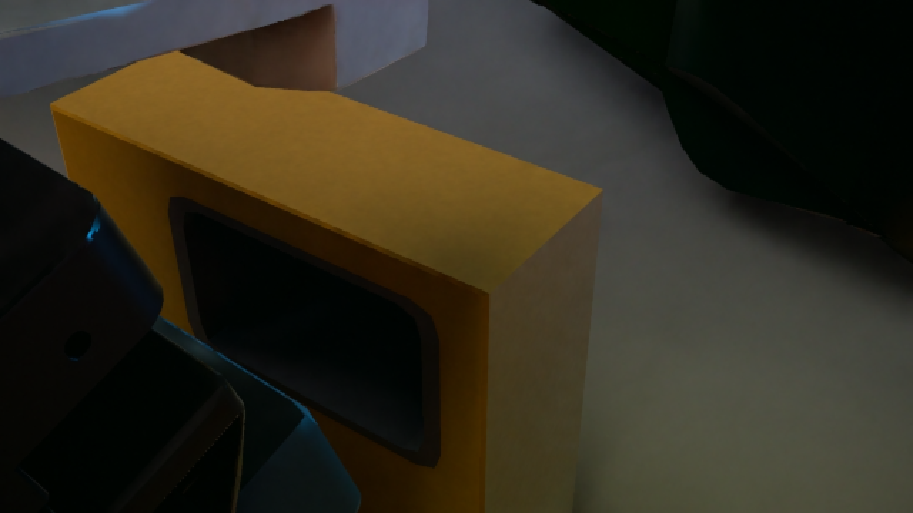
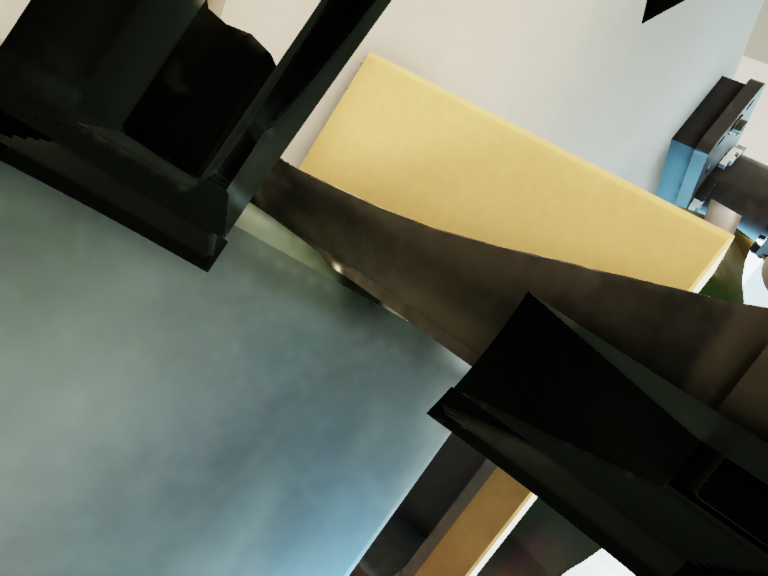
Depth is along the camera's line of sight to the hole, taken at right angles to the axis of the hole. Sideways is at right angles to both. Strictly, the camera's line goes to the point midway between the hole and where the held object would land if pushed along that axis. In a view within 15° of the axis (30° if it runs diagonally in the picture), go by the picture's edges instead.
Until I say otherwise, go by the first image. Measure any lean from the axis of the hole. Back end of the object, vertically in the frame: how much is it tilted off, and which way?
9°, down

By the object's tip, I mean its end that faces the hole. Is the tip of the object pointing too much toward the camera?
Yes

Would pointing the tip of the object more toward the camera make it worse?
Yes

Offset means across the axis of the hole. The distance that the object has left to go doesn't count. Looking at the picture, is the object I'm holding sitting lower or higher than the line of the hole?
lower

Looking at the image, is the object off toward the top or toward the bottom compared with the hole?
It's off toward the bottom of the image.

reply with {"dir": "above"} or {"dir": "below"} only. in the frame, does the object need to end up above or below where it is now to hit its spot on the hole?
{"dir": "above"}

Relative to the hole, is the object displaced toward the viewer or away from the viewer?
Toward the viewer
